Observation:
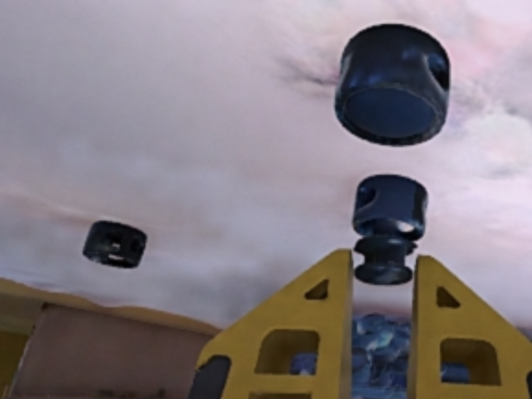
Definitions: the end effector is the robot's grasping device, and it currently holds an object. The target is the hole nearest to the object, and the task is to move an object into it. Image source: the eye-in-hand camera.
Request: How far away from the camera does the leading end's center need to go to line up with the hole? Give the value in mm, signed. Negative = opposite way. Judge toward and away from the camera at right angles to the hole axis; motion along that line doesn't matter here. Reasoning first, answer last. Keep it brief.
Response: Leading end at [384, 245], hole at [388, 231]
Gap along the axis ≈ 2.2 mm
Pushed straight in, it lands at [385, 236]
Its miss has a component of 5.0 px away from the camera
Scale that way ≈ 1.65 px/mm
Offset = 5.0 / 1.65 = 3.0 mm
Answer: -3.0

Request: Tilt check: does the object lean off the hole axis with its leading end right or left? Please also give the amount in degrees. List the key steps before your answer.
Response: Leading end at [384, 245]
10 mm back along its center line: [382, 288]
If it were straight, that would be at [379, 288]
The difference has a component of 3.1 px right
At about 4.6 px/mm, that's 3.1 / 4.6 = 0.7 mm
Its rear end leans asin(0.7 / 10) = 4° that way, so its leading end points left
Answer: Left, 4°

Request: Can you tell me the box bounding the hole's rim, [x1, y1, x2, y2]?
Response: [358, 219, 418, 242]

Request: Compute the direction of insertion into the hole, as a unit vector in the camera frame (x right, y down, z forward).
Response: [0.10, -0.92, 0.38]

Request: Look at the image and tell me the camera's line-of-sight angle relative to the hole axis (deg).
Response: 68°

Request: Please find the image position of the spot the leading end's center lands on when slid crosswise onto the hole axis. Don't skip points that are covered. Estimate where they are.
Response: [386, 240]
